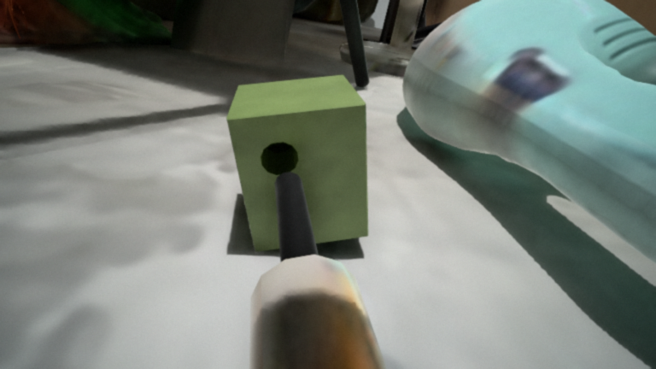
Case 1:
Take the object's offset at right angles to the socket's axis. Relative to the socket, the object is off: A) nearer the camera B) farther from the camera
B

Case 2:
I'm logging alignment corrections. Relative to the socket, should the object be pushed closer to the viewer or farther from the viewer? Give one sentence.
It should be pushed closer to the viewer.

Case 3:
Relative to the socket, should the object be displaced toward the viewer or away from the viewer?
Toward the viewer

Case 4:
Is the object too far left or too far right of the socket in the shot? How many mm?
Right, 1.9 mm

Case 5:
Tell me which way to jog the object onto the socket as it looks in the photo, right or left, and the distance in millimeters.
Left, 1.9 millimeters
